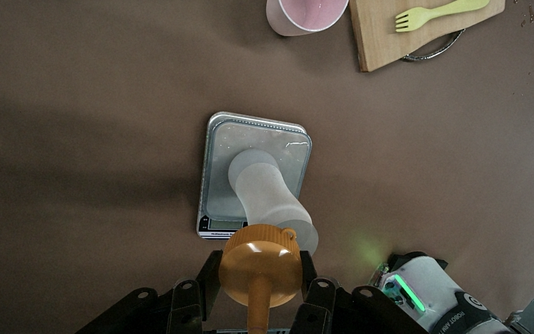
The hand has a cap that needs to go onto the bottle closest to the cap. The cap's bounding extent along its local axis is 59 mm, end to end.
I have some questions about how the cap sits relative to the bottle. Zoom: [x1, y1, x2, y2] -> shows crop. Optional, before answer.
[130, 144, 320, 334]
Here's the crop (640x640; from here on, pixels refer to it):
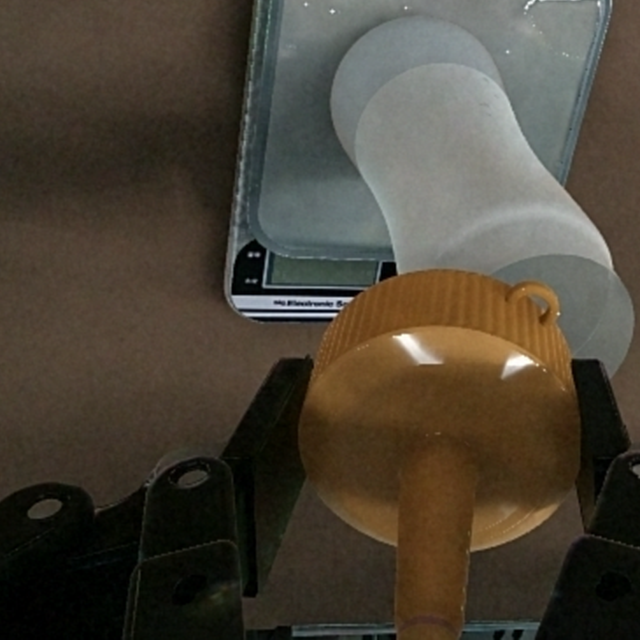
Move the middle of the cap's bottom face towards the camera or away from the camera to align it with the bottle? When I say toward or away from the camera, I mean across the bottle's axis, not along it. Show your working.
Leading end at [444, 379], bottle at [518, 306]
Gap along the axis ≈ 20.7 mm
Pushed straight on, it lands at [425, 314]
Its miss has a component of 28.8 px towards the camera
Scale that way ≈ 3.33 px/mm
Offset = 28.8 / 3.33 = 8.6 mm
Answer: Away
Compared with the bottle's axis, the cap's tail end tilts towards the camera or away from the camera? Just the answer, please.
Towards
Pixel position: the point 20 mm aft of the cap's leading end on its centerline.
[439, 458]
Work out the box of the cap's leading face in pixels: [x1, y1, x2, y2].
[316, 268, 573, 478]
